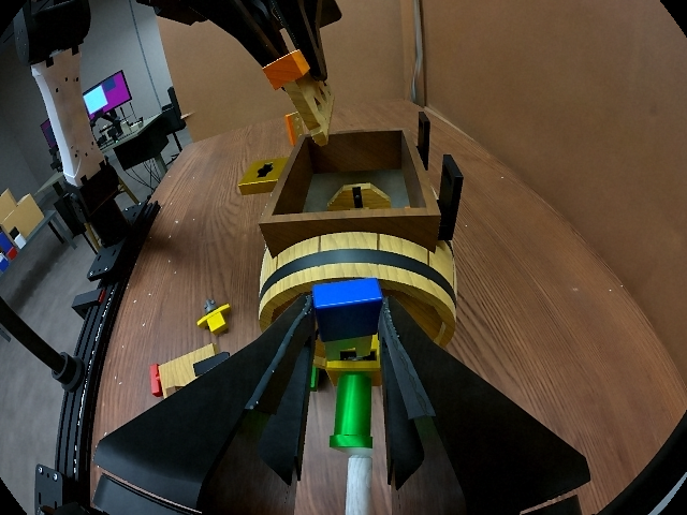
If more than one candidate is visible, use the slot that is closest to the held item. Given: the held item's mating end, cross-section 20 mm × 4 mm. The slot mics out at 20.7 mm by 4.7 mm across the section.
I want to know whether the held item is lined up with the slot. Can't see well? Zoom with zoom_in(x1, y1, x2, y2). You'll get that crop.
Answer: zoom_in(260, 250, 400, 390)
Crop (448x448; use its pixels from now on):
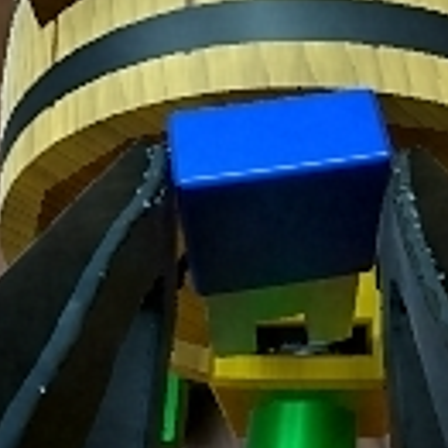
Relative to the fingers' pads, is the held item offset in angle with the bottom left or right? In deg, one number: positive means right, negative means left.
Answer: 0
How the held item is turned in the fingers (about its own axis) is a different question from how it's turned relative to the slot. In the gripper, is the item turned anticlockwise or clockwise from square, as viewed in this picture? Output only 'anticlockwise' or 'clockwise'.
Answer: anticlockwise
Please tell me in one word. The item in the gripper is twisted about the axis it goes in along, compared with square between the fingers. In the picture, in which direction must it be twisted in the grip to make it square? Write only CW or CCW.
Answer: CW
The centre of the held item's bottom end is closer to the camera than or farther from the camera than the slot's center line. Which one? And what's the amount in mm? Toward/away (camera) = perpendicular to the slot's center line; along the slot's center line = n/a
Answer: Closer, 3 mm
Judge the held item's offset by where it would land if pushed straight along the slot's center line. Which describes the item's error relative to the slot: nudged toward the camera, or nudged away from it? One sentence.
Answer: It's nudged toward the camera.
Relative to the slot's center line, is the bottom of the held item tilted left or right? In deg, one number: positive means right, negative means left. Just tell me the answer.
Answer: -5
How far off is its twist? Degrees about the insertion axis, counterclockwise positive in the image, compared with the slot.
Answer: +12
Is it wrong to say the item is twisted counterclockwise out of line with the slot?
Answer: No
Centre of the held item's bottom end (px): (281, 344)
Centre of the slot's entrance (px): (299, 337)
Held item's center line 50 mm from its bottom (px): (278, 137)
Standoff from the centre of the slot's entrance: 6 mm
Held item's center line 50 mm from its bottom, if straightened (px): (234, 143)
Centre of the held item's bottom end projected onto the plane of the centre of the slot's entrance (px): (284, 358)
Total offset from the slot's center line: 4 mm
